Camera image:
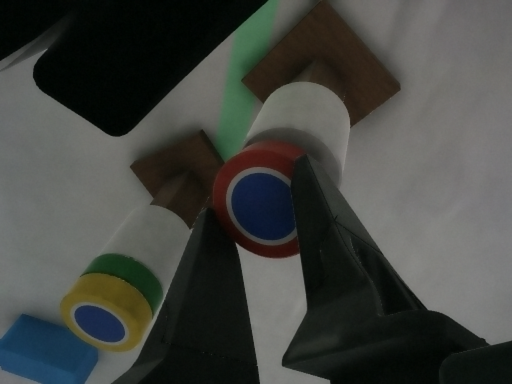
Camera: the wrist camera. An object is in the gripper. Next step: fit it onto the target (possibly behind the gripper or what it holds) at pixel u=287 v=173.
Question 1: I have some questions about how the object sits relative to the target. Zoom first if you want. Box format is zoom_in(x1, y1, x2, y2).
zoom_in(190, 60, 400, 270)
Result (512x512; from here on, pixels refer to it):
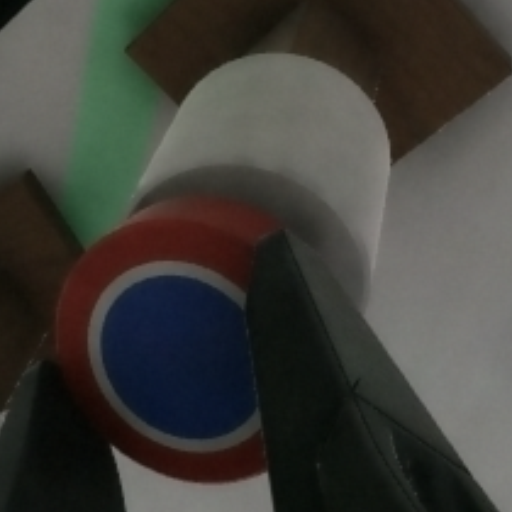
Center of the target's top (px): (237, 277)
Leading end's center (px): (213, 325)
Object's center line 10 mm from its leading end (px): (189, 351)
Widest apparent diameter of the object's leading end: 270 px
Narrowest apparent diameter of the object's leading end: 233 px
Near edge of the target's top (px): (276, 165)
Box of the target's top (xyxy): [110, 158, 370, 383]
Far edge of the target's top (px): (203, 375)
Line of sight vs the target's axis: 34°
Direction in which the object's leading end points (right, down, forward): [0.38, -0.37, 0.85]
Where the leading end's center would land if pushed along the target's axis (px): (222, 299)
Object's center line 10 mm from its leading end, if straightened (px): (199, 364)
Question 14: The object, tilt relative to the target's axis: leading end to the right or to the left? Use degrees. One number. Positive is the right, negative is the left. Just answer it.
12
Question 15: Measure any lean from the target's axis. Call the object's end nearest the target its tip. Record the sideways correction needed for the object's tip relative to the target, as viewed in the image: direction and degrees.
Left, 12°
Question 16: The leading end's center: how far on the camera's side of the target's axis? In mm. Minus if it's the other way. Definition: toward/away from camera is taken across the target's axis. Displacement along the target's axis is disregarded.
-5
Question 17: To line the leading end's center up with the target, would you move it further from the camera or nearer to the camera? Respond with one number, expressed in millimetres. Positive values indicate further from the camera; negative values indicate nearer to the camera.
-5
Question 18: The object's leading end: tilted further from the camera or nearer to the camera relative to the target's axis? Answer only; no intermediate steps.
Further
